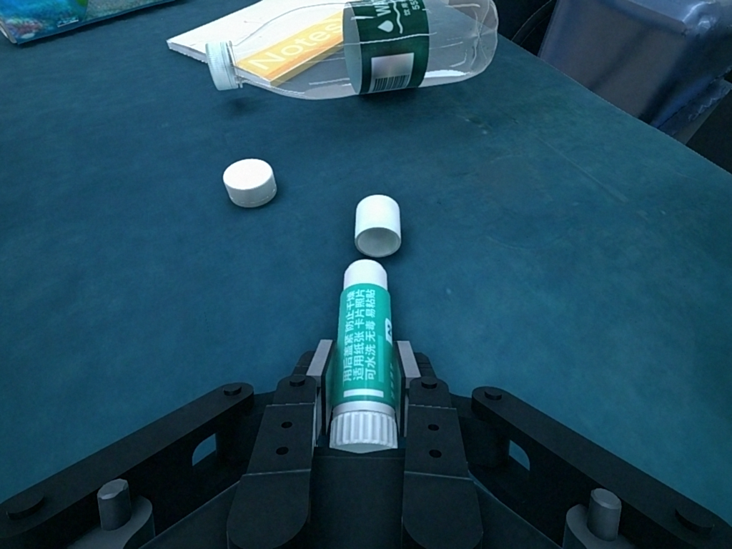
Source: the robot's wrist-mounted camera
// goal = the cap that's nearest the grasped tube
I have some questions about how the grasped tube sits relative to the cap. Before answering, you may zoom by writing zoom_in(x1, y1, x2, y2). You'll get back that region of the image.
zoom_in(230, 220, 470, 460)
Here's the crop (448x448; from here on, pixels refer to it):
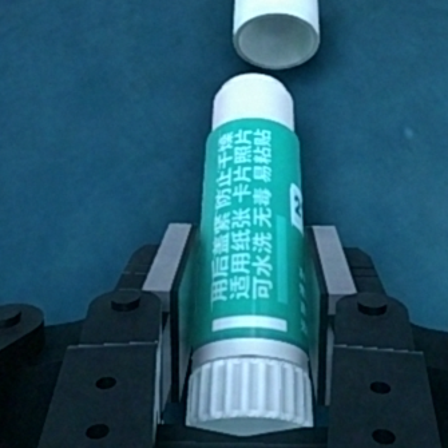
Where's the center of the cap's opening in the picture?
[276, 42]
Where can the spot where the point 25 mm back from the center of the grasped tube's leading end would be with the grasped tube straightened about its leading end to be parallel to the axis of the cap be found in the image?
[251, 175]
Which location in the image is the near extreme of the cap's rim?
[277, 16]
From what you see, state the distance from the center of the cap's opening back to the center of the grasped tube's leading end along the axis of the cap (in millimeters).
19.4
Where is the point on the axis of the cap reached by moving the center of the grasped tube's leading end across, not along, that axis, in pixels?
[276, 96]
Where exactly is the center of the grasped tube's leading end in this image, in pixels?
[253, 96]
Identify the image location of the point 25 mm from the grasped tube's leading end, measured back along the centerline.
[252, 171]
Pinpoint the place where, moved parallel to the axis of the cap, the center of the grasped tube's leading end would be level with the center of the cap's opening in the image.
[254, 43]
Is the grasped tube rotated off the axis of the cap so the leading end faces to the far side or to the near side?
Far side
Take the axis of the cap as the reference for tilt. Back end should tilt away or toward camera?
away
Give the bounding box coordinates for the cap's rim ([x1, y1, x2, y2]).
[239, 17, 313, 65]
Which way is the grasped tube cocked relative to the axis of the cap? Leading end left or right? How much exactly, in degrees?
1° left
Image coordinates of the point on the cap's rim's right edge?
[313, 43]
